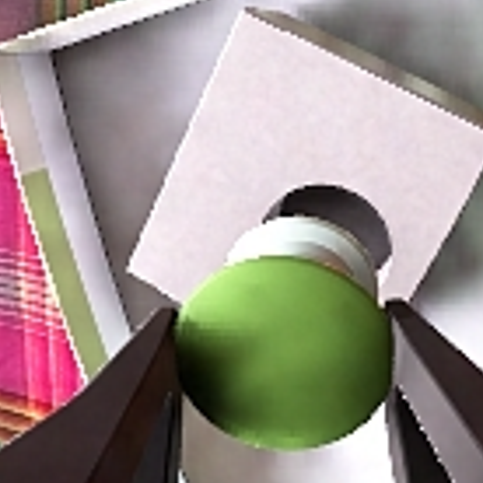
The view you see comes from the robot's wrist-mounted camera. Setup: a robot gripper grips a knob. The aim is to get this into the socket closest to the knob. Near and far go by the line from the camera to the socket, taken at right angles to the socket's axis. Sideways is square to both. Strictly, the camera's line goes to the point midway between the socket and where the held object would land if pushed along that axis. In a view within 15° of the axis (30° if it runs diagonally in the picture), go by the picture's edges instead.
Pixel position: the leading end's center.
(299, 289)
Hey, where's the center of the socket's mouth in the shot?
(323, 250)
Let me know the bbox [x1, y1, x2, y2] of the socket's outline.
[258, 184, 391, 312]
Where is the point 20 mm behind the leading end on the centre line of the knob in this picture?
(289, 333)
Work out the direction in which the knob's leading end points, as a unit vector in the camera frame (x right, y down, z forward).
[0.15, -0.07, 0.99]
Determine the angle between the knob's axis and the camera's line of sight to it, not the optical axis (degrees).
23°
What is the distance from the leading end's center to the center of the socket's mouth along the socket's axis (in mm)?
31 mm
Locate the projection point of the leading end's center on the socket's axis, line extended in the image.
(293, 298)
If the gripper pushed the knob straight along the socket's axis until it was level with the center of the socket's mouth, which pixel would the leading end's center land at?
(328, 242)
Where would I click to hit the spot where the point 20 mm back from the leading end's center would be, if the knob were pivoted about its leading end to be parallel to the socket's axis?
(273, 330)
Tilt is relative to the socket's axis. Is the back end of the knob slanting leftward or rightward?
It slants rightward.
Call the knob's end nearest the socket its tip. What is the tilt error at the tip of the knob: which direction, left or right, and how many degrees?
Left, 7°
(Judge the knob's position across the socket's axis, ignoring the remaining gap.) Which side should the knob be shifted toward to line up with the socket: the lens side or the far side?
the far side
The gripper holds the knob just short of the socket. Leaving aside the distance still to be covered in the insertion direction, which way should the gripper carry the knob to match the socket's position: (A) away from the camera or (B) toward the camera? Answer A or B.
A
